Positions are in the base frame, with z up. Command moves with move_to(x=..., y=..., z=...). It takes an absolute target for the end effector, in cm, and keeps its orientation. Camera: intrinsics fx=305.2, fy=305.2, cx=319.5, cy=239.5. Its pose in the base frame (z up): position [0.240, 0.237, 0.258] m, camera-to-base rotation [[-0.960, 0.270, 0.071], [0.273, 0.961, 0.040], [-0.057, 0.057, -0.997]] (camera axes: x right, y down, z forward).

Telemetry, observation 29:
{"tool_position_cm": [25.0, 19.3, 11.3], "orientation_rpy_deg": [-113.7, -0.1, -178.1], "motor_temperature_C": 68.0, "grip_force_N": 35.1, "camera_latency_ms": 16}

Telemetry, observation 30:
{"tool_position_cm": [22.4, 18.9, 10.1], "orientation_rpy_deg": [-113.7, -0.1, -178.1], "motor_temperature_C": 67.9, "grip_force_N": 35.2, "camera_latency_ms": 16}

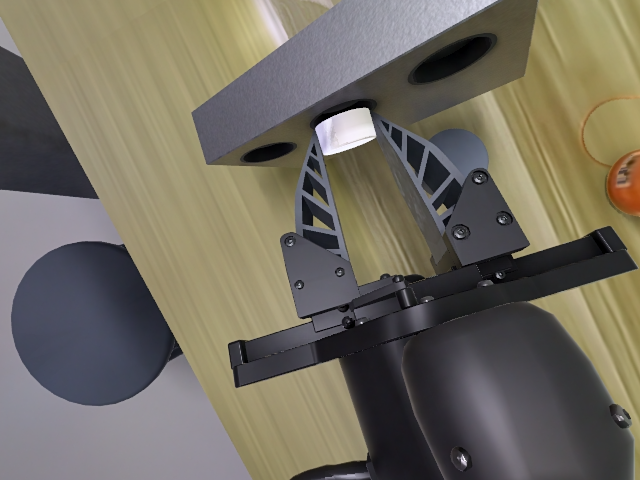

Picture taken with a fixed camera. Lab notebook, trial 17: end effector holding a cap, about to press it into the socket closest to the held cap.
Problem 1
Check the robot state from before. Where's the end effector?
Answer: [22.4, 18.9, 10.1]
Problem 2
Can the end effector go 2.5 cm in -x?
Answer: move_to(x=19.9, y=18.9, z=10.1)
